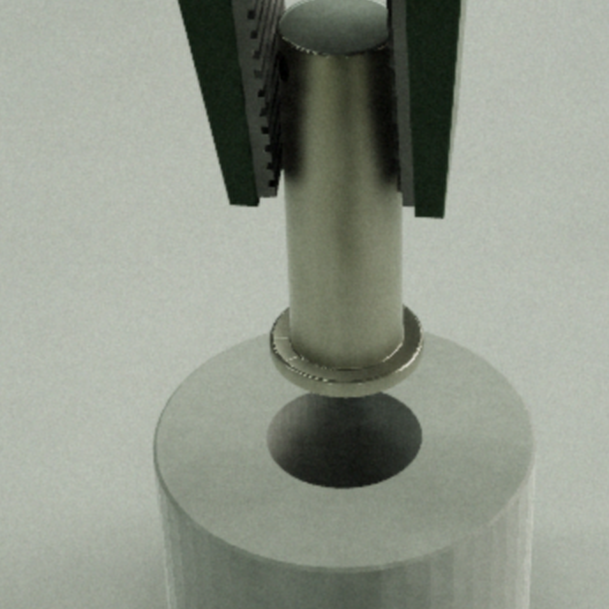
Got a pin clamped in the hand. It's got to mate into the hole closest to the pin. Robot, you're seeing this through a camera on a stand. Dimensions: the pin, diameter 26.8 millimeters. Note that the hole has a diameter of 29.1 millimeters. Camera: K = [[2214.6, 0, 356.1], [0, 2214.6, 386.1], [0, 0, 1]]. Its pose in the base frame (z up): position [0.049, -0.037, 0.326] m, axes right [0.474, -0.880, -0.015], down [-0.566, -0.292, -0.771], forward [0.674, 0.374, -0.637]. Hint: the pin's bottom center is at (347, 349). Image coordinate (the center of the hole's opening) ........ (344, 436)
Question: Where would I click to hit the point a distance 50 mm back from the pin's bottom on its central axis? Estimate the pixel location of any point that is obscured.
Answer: (341, 105)
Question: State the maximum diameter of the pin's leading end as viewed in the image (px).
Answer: 153 px
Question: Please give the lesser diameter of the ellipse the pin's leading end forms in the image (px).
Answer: 95 px
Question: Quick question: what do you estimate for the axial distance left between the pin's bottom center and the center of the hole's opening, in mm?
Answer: 29.7 mm
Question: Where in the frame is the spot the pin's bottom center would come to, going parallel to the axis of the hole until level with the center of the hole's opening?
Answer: (349, 476)
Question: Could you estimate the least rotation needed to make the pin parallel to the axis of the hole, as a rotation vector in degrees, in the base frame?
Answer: [0, 0, 0]
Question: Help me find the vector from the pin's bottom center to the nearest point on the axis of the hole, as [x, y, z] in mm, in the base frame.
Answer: [9.5, 6.3, 0.0]
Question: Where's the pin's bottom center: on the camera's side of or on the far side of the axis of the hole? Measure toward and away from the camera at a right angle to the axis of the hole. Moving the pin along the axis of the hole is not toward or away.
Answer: Camera's side
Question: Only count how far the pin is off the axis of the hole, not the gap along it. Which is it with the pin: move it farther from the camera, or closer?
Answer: Move it farther from the camera, 11.4 mm.
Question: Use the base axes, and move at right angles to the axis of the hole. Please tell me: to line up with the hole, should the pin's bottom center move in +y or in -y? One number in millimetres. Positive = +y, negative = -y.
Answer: 6.3
